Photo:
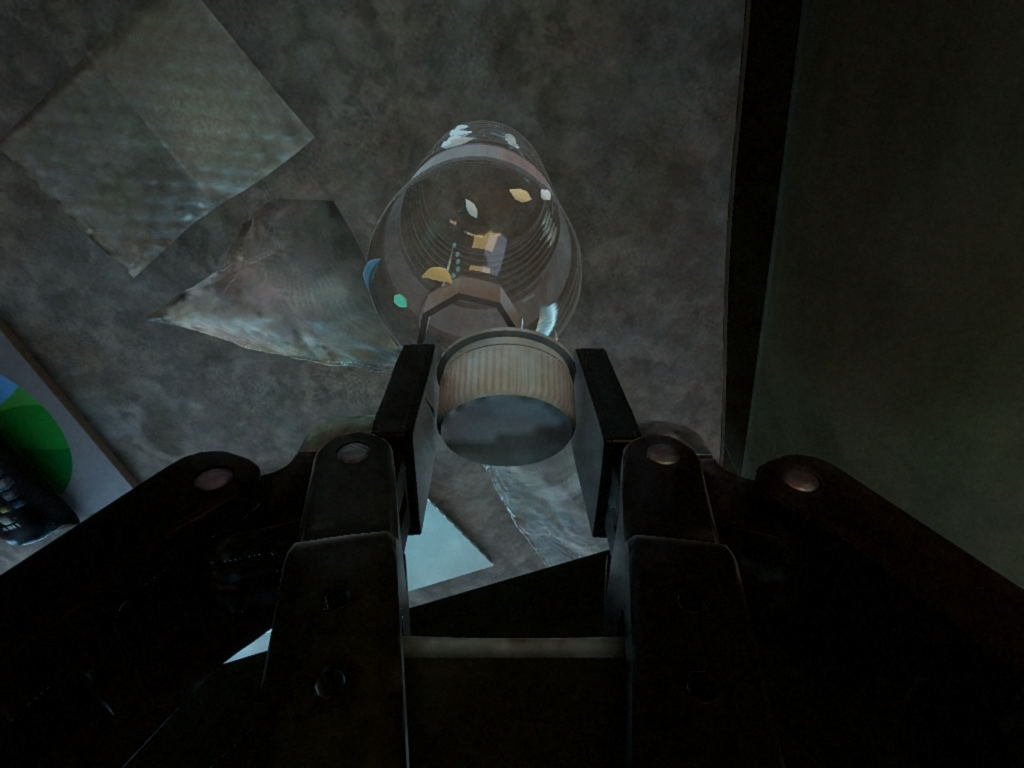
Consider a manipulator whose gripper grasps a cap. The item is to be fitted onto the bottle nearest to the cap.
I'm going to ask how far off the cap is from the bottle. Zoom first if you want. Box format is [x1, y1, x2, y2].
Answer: [390, 200, 670, 480]
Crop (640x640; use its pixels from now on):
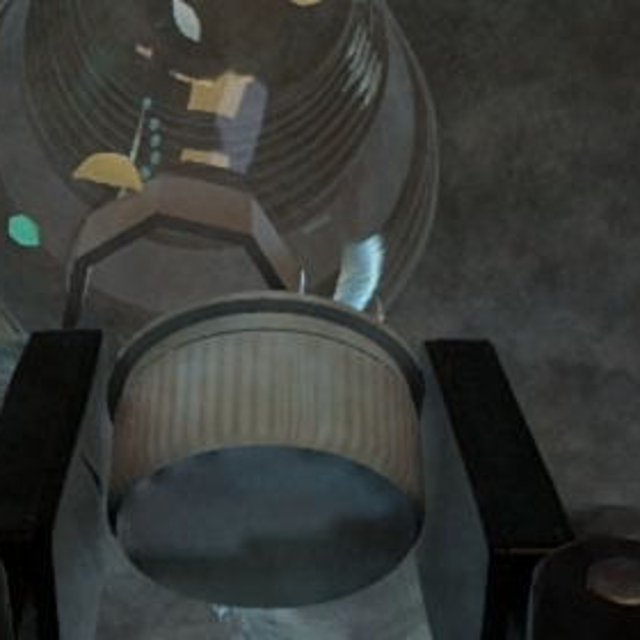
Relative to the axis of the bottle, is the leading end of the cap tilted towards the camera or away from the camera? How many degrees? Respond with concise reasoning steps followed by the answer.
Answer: If it were straight, the cap would be seen about 29° from end-on
It's seen about 51° from end-on
Its tail end leans 51 - 29 = 22° away from the camera, so its leading end points towards the camera
Answer: 22° towards
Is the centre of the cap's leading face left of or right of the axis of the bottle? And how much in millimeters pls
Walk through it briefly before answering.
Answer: Leading end at (266,398), bottle at (179,327)
Gap along the axis ≈ 7.9 mm
Pushed straight on, it lands at (265,361)
Its miss has a component of 87.7 px right
Scale that way ≈ 9.9 px/mm
Offset = 87.7 / 9.9 = 8.9 mm
Answer: 8.9 mm right
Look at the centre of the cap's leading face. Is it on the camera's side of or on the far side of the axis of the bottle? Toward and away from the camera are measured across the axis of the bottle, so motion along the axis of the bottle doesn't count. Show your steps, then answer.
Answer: Leading end at (266,398), bottle at (179,327)
Gap along the axis ≈ 7.9 mm
Pushed straight on, it lands at (265,361)
Its miss has a component of 30.2 px away from the camera
Scale that way ≈ 8.88 px/mm
Offset = 30.2 / 8.88 = 3.4 mm
Answer: far side
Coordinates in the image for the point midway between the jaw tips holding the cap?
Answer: (264,423)
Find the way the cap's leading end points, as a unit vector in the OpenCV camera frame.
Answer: [0.00, -0.79, 0.62]
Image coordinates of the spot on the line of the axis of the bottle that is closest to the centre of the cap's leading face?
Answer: (175,363)
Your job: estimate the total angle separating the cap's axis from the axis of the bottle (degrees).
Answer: 22
